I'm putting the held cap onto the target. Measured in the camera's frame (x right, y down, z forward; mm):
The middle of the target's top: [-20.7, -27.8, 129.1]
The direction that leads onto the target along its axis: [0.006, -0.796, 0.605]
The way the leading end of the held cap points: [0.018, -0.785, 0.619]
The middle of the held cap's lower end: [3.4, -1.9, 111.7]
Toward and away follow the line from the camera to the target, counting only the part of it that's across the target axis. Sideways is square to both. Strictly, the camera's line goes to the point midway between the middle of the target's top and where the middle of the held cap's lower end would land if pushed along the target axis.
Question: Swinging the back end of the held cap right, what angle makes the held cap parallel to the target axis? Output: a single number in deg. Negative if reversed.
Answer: 1
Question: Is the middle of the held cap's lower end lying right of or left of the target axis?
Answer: Right
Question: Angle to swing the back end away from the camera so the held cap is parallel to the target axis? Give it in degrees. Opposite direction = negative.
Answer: 1
